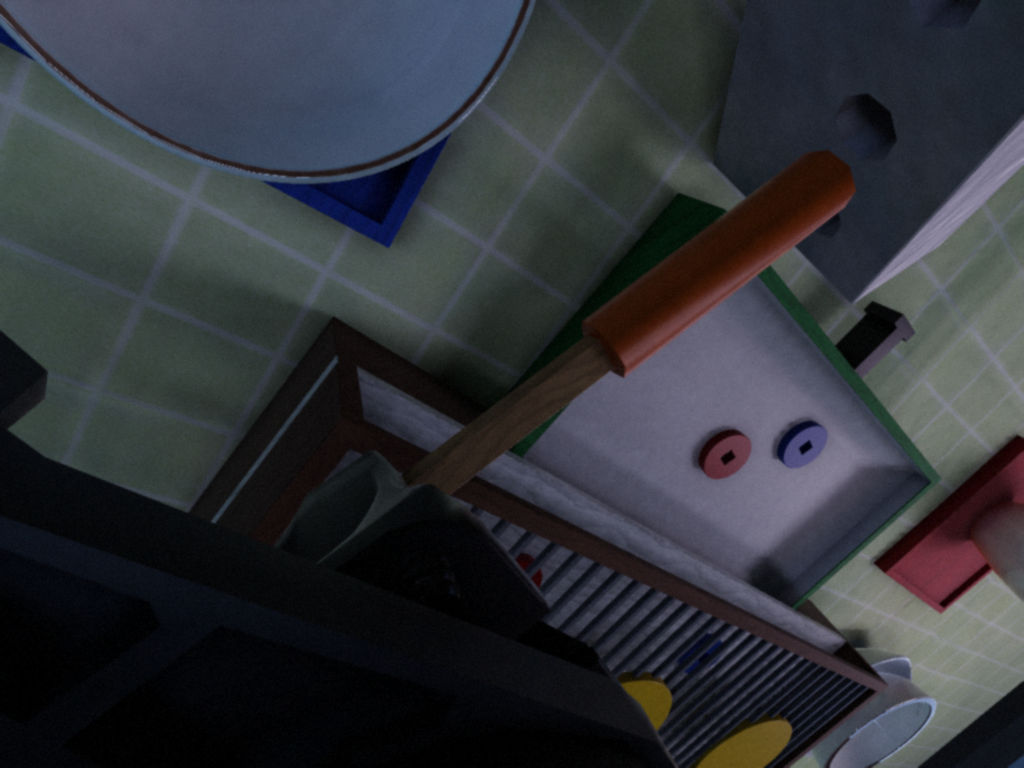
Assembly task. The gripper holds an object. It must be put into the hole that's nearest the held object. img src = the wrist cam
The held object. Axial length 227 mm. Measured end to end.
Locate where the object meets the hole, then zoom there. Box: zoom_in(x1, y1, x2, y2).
zoom_in(470, 0, 1020, 550)
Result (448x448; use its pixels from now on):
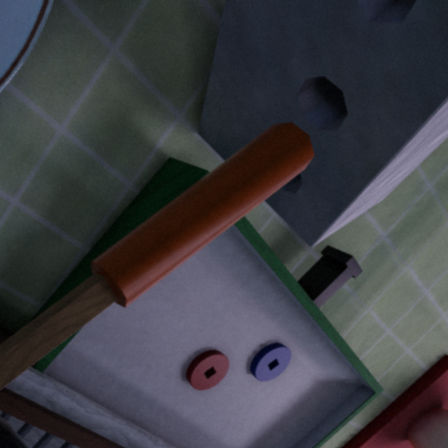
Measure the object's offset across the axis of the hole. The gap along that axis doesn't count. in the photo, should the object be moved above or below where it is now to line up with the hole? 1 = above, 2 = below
1
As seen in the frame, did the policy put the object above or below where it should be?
Below
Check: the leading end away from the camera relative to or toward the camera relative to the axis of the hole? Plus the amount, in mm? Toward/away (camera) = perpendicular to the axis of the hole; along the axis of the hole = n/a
7 mm toward
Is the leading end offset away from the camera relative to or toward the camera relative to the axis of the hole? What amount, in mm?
7 mm toward
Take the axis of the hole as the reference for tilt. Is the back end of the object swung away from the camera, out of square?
No
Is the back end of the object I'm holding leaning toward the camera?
Yes.
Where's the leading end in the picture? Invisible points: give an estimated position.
(290, 146)
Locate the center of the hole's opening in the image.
(321, 104)
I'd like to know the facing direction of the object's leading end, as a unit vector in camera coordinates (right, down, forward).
[0.79, -0.60, 0.10]
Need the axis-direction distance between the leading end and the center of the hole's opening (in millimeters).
21
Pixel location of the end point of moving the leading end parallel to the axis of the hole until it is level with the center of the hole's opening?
(345, 108)
